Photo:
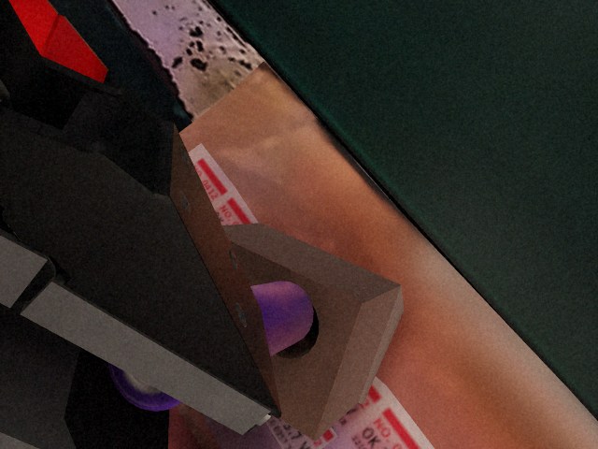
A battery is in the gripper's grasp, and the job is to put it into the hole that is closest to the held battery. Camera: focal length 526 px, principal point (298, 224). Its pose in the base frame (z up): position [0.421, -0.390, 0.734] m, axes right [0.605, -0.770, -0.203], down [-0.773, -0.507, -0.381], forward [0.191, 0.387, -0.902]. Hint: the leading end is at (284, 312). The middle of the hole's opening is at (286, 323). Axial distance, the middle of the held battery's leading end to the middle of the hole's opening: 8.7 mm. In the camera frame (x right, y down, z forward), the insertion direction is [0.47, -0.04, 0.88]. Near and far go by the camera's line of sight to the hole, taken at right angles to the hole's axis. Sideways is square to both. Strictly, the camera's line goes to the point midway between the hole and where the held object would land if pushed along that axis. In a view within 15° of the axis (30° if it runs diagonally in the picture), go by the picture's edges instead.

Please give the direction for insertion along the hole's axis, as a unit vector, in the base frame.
[0.49, 0.00, -0.87]
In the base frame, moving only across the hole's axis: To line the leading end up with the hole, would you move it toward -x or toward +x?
-x
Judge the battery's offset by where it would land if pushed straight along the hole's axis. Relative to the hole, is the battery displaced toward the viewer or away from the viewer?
Toward the viewer
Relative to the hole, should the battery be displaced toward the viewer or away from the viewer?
Away from the viewer
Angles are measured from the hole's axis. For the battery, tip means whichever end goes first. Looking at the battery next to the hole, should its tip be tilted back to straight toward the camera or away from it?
Its tip should be tilted back toward the camera.
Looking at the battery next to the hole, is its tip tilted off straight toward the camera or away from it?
Its tip is tilted off away from the camera.
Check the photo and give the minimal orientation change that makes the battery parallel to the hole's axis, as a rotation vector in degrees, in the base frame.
[-5, -8, -3]
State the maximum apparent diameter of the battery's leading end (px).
64 px
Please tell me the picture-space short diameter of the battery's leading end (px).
58 px
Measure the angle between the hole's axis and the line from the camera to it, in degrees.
32°
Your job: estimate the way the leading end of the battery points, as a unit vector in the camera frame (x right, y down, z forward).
[0.33, 0.04, 0.94]
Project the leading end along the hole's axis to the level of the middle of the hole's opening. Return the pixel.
(298, 306)
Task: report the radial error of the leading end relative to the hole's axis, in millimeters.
6.8 mm
